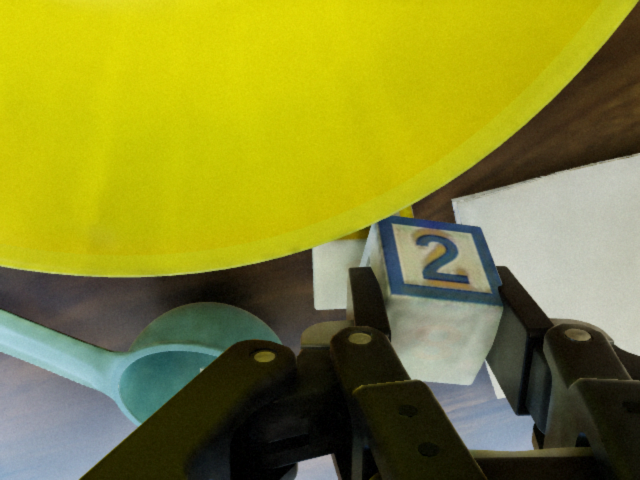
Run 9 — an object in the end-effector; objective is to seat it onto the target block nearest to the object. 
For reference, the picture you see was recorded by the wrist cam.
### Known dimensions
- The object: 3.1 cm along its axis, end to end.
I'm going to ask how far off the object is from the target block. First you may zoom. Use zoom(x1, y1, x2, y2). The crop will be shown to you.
zoom(310, 110, 630, 430)
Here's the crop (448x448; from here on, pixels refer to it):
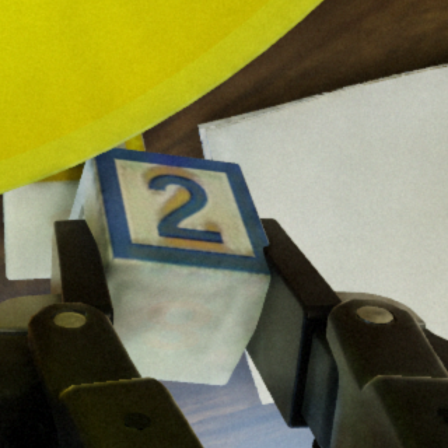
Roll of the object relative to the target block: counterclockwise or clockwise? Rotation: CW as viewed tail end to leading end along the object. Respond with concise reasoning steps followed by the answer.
Across its leading end, its midline runs from (72, 201) to (216, 217)
Matched to the target block, that would run from (70, 212) to (220, 206)
So it's rolled about 11° clockwise
Answer: Clockwise
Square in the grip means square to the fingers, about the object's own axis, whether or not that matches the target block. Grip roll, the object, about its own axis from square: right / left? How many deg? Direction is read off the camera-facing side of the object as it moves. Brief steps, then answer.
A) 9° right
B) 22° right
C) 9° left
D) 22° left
Across its leading end, its midline runs from (72, 201) to (216, 217)
Square in the fingers, that would run from (71, 210) to (219, 208)
So it's rolled about 9° right
Answer: A
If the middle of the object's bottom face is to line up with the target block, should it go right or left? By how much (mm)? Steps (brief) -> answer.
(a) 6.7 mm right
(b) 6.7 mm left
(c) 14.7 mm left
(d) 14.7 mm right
Leading end at (145, 209), target block at (75, 232)
Gap along the axis ≈ 2.4 mm
Pushed straight on, it lands at (143, 201)
Its miss has a component of 72.4 px right
Scale that way ≈ 4.92 px/mm
Offset = 72.4 / 4.92 = 14.7 mm
Answer: c
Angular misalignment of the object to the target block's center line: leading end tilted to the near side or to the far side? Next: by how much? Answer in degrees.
Far side, 3°
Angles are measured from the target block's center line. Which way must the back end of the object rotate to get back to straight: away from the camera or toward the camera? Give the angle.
Away from the camera, 3°
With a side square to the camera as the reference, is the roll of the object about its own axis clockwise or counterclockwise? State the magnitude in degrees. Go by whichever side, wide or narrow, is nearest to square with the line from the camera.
Clockwise, 24°
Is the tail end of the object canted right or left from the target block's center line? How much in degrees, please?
0°
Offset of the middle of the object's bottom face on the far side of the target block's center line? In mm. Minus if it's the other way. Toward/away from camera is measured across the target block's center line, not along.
-5.7
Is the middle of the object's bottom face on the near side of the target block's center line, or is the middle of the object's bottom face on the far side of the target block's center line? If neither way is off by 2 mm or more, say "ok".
Near side
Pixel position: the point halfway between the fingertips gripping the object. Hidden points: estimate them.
(158, 265)
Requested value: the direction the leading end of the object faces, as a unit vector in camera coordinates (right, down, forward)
[-0.03, -0.65, 0.76]
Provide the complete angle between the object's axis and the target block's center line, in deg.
3°
